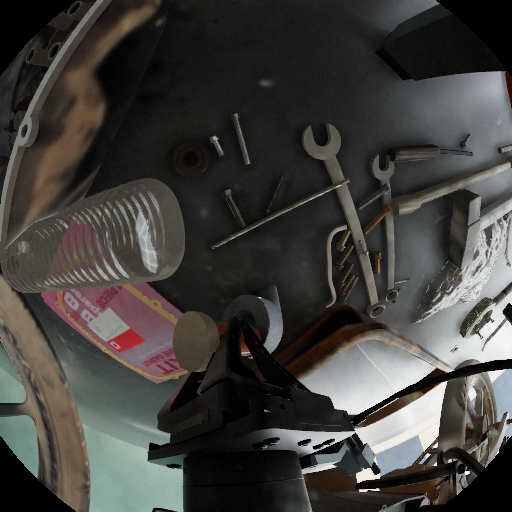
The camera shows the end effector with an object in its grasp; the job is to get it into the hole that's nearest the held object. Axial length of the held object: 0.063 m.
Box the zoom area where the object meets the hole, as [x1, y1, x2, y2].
[150, 280, 280, 410]
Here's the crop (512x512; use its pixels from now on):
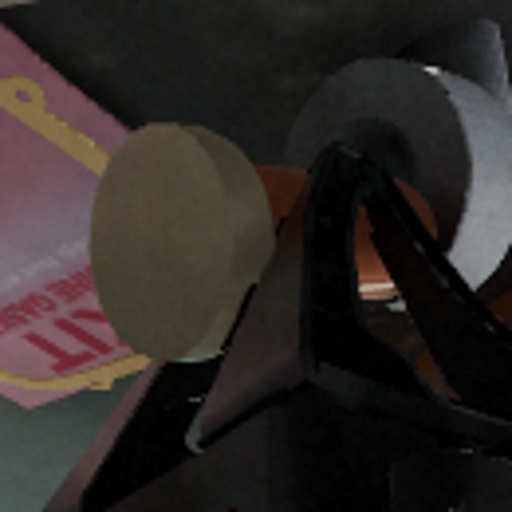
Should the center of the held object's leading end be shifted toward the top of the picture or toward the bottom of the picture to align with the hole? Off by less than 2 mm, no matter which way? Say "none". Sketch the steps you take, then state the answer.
Leading end at (390, 237), hole at (363, 180)
Gap along the axis ≈ 3.7 mm
Pushed straight in, it lands at (401, 238)
Its miss has a component of 52.7 px toward the bottom of the picture
Scale that way ≈ 4.43 px/mm
Offset = 52.7 / 4.43 = 11.9 mm
=> Up
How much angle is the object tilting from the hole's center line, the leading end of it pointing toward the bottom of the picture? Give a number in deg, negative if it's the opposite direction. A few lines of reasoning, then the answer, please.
Leading end at (390, 237)
50 mm back along its center line: (208, 233)
If it were straight, that would be at (202, 213)
The difference has a component of 17.7 px toward the bottom of the picture
At about 5.71 px/mm, that's 17.7 / 5.71 = 3.1 mm
Its back end leans asin(3.1 / 50) = 4° that way, so its leading end points toward the top of the picture
=> -4
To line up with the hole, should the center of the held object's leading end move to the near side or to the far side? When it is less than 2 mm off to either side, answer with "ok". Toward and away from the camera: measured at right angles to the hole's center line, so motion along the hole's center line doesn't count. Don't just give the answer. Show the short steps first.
Leading end at (390, 237), hole at (363, 180)
Gap along the axis ≈ 3.7 mm
Pushed straight in, it lands at (401, 238)
Its miss has a component of 45.6 px to the near side
Scale that way ≈ 3.4 px/mm
Offset = 45.6 / 3.4 = 13.4 mm
=> Far side
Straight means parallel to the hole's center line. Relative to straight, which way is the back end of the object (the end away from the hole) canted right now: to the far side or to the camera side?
Camera side
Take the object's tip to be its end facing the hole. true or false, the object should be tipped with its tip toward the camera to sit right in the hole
true
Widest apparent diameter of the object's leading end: 115 px
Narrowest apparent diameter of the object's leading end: 92 px
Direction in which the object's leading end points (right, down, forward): [0.59, 0.30, 0.75]
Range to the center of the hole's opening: 19.6 cm
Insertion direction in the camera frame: [0.62, 0.35, 0.70]
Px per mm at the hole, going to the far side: 3.2
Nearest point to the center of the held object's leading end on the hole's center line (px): (352, 178)
